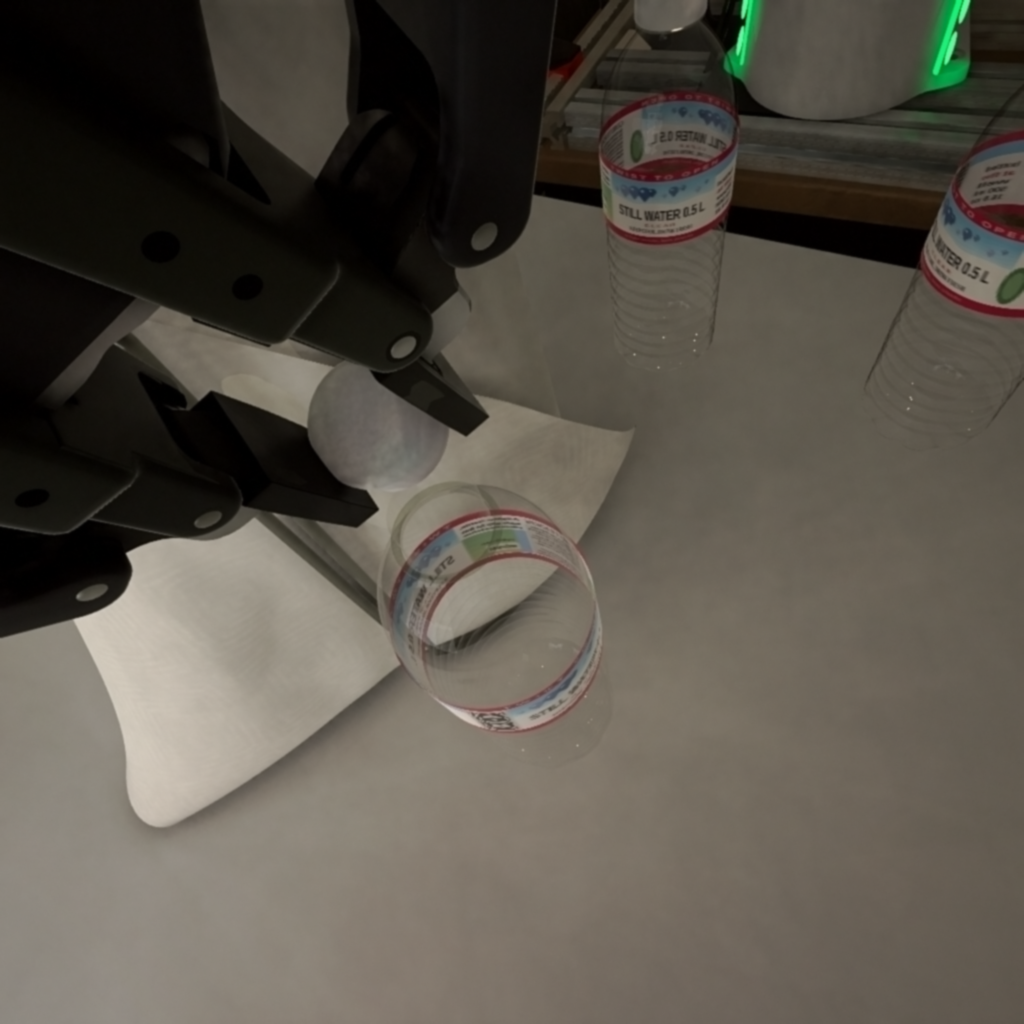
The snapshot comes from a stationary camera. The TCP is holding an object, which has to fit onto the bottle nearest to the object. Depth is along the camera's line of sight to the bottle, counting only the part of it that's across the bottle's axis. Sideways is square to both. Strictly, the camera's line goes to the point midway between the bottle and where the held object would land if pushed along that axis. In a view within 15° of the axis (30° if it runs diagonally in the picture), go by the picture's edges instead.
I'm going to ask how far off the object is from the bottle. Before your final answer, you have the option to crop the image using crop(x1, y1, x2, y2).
crop(230, 310, 530, 610)
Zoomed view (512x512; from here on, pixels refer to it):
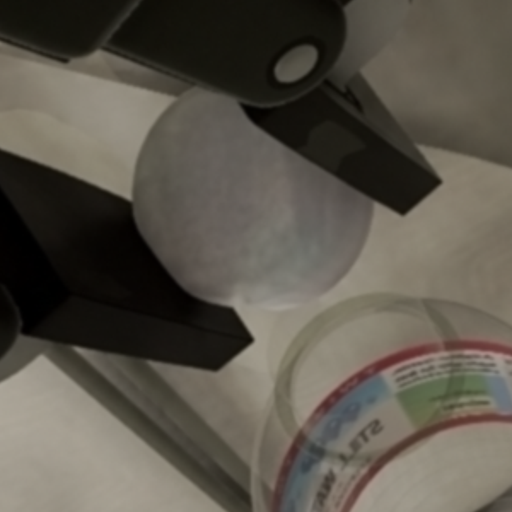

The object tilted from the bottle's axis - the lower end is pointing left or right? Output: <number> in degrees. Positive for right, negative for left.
17

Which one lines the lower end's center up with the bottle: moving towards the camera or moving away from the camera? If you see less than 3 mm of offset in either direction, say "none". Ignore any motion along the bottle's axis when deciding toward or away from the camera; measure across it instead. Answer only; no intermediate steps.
towards

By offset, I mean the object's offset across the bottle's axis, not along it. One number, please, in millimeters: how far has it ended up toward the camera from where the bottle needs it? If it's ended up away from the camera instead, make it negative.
-15 mm

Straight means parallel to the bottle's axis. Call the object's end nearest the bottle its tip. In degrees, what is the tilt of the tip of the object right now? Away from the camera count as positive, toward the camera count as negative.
+24°
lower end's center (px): (271, 201)
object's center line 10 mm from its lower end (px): (236, 190)
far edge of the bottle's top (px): (312, 281)
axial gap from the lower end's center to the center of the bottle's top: 14 mm
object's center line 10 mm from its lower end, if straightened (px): (242, 151)
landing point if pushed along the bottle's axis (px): (307, 261)
